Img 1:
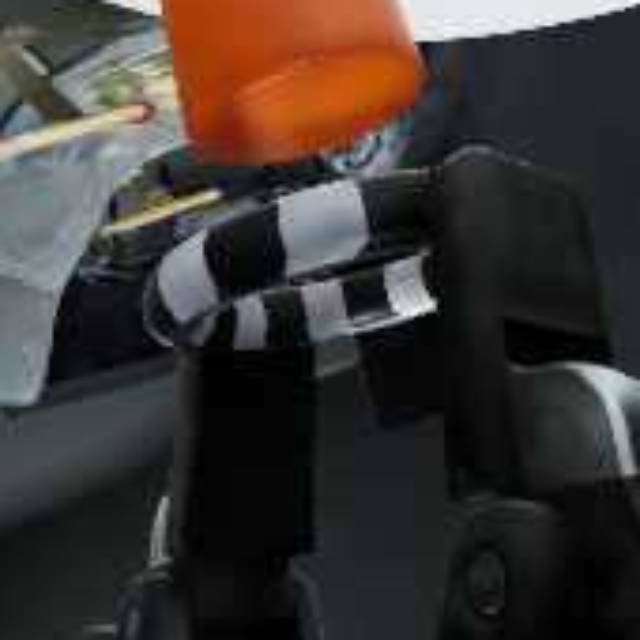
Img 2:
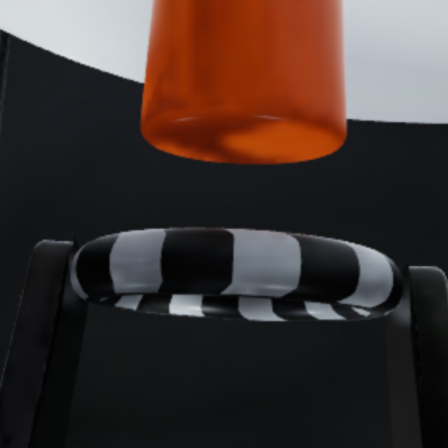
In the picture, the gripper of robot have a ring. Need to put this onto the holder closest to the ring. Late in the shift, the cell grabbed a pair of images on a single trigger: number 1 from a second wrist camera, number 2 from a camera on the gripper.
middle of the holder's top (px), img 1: [312, 119]
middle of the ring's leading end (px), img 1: [346, 236]
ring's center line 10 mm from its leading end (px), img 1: [359, 301]
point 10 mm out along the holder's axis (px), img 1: [329, 175]
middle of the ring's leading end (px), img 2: [238, 253]
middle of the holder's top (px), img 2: [242, 148]
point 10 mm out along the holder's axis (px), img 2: [240, 198]
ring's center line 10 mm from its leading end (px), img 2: [235, 308]
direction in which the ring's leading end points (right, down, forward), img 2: [0.06, -0.93, 0.35]
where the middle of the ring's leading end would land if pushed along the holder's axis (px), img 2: [242, 148]
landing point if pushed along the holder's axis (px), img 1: [312, 119]

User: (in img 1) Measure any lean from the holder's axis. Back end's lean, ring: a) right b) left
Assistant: b

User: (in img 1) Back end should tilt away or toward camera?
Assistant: away

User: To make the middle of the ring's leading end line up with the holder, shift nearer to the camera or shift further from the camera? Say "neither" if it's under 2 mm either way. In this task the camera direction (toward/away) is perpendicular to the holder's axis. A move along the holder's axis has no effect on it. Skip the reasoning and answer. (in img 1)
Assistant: neither

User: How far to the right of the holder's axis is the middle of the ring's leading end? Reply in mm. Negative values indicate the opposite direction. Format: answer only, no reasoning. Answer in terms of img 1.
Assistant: -0.1
